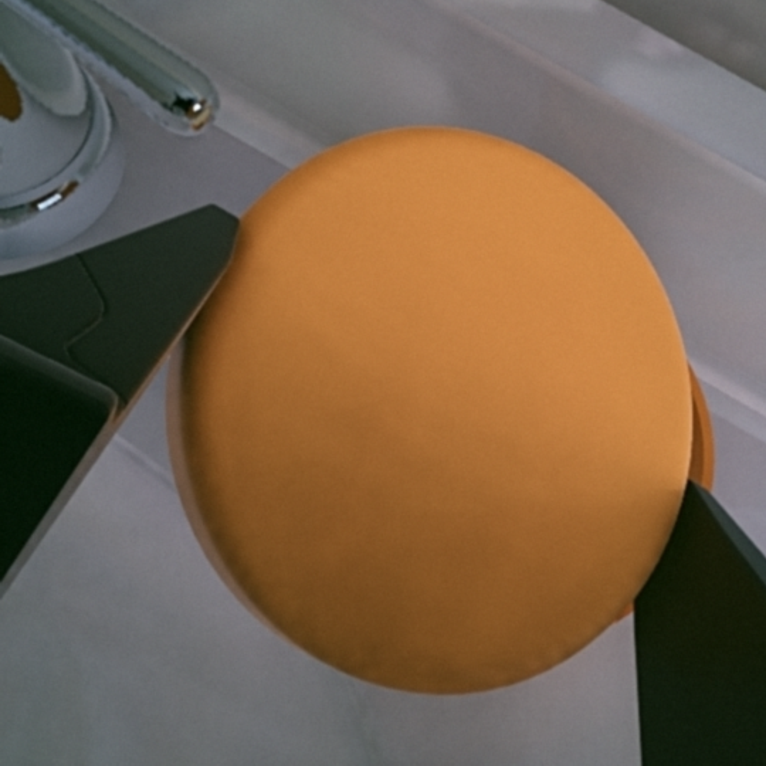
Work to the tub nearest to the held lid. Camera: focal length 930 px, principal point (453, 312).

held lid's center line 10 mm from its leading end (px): (469, 396)
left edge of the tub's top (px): (341, 415)
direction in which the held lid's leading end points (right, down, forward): [-0.45, 0.16, 0.88]
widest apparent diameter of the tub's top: 390 px
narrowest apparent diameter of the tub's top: 354 px
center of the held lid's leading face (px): (436, 402)
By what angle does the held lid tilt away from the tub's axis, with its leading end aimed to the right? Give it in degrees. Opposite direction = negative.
-16
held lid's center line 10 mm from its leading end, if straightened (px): (449, 378)
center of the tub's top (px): (534, 426)
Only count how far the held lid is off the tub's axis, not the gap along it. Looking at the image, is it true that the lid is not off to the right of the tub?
Yes
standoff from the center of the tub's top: 30.7 mm
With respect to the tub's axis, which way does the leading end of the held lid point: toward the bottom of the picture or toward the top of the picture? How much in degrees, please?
12° up
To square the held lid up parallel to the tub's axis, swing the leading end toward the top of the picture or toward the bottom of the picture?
down
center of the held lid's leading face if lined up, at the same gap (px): (590, 365)
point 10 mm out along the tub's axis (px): (550, 408)
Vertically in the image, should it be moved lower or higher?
Higher
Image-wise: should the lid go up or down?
Up
